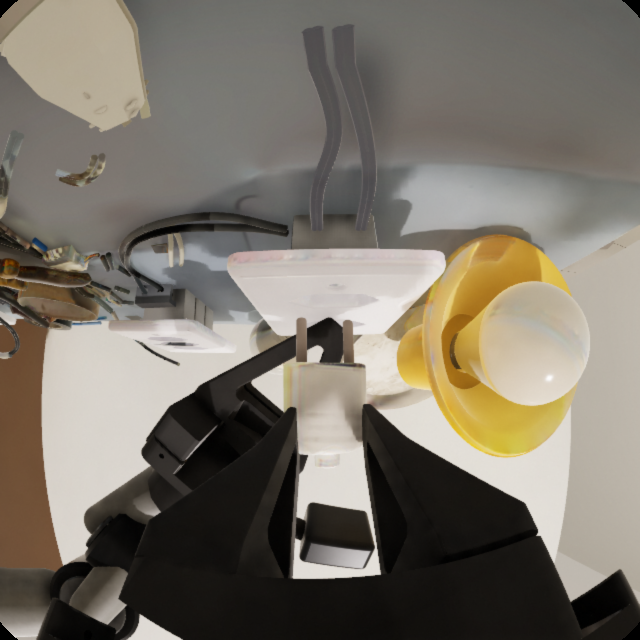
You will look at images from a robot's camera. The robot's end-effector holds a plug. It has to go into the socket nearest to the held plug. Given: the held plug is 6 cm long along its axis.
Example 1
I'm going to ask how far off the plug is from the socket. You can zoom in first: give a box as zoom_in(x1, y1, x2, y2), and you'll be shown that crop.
zoom_in(200, 220, 460, 480)
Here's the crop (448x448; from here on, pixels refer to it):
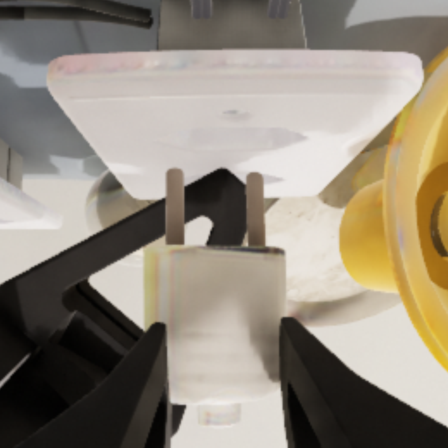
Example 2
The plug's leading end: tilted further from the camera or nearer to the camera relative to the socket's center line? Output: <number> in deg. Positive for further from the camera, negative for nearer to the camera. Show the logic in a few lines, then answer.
If it were straight, the plug would be seen about 76° from end-on
It's seen about 76° from end-on
Its rear end leans 76 - 76 = 0°
So: 0
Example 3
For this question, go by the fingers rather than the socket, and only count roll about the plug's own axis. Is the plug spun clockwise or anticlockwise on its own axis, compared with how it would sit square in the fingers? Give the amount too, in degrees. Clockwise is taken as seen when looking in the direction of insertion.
16° clockwise
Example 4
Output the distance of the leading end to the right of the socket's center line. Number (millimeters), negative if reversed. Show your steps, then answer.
Leading end at (215, 170), socket at (233, 140)
Gap along the axis ≈ 8.4 mm
Pushed straight in, it lands at (214, 137)
Its miss has a component of 18.4 px to the left
Scale that way ≈ 4.05 px/mm
Offset = 18.4 / 4.05 = 4.5 mm
So: -4.5
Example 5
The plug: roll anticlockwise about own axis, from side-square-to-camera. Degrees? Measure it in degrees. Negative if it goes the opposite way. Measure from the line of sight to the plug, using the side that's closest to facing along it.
-16
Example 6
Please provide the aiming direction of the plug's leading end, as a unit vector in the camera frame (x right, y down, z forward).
[-0.01, -0.97, 0.24]
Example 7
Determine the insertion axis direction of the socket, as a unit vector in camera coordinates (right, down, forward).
[-0.01, -0.97, 0.23]
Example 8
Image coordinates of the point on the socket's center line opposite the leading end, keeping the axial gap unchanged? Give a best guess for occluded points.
(234, 173)
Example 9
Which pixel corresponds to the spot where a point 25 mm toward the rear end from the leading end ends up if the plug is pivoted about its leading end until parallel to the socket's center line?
(217, 275)
